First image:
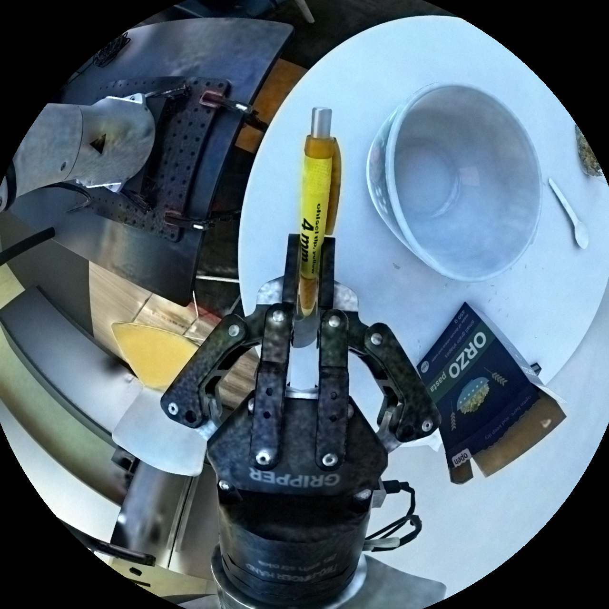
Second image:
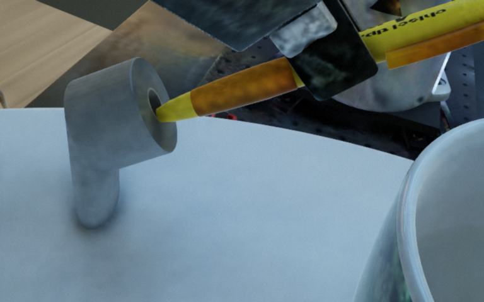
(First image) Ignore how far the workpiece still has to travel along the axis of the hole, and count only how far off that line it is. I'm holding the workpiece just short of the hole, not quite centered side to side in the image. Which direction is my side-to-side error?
Rightward.
